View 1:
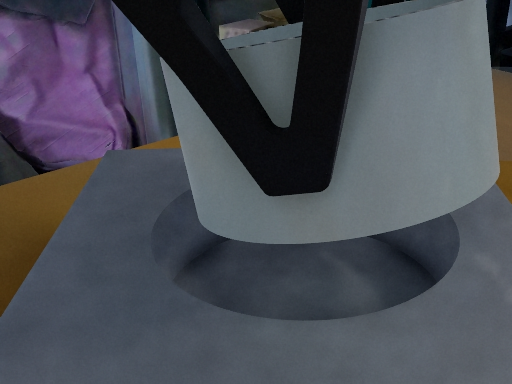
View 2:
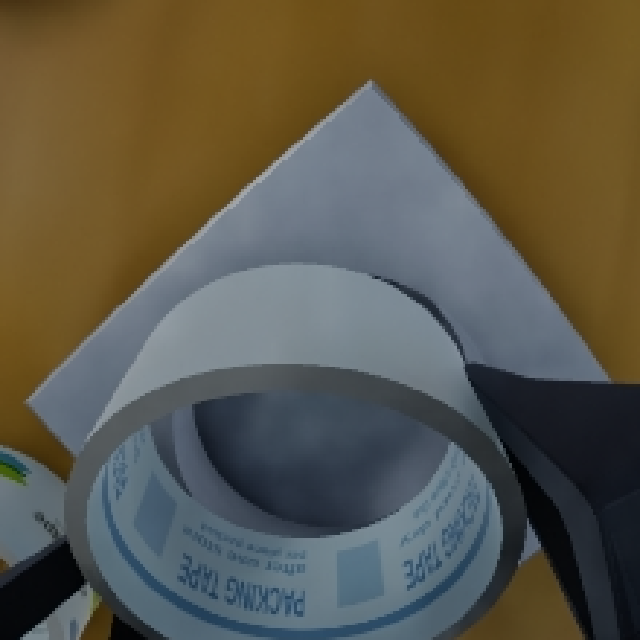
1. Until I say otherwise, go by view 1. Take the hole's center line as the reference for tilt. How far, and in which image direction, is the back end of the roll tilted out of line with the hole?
10° to the left

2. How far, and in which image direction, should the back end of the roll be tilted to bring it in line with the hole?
10° to the right

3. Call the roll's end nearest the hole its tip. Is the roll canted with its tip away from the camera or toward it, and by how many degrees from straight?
Tip toward the camera, 9°

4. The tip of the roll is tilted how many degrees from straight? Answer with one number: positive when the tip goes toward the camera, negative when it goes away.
+9°

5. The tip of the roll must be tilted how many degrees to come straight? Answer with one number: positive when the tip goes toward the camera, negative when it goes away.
-9°

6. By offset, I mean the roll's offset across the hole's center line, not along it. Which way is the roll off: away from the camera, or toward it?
away

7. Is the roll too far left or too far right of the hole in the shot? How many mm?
Right, 11 mm

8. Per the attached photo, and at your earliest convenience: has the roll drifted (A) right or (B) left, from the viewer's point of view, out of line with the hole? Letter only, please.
A
